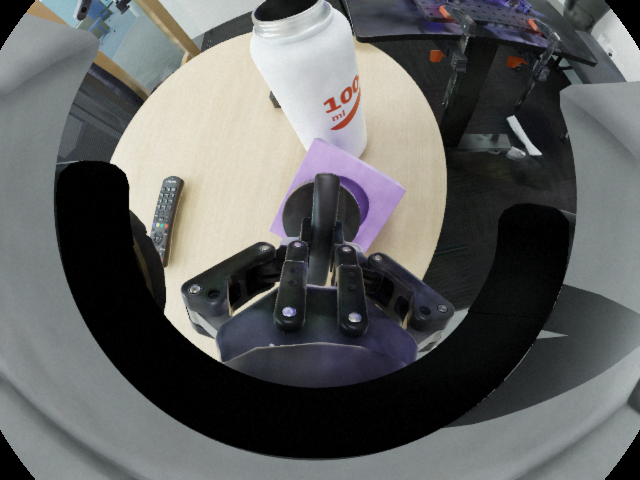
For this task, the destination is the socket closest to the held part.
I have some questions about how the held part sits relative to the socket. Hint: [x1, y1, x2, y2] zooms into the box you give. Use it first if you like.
[250, 130, 410, 290]
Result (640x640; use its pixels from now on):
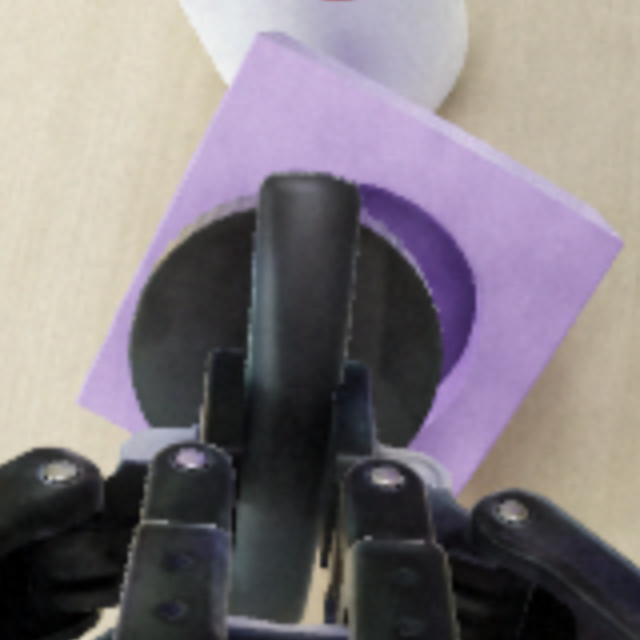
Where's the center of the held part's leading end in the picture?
[285, 332]
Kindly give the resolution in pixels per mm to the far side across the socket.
3.9
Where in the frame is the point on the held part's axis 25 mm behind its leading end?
[285, 369]
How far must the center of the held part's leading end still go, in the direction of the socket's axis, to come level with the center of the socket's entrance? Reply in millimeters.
Unclear from this far: about 4 to 30 mm. A closer look would help.
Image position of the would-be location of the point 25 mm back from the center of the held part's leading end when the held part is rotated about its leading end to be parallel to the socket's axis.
[272, 368]
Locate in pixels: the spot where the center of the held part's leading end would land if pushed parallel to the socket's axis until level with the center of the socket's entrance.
[292, 315]
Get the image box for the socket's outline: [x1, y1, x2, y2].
[197, 181, 480, 452]
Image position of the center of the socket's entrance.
[337, 322]
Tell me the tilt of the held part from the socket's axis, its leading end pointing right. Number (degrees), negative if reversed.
-6
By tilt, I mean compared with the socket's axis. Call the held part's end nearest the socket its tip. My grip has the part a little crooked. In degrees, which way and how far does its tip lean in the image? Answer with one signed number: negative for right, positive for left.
6°
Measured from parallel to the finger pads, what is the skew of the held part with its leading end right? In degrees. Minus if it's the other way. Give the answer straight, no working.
0
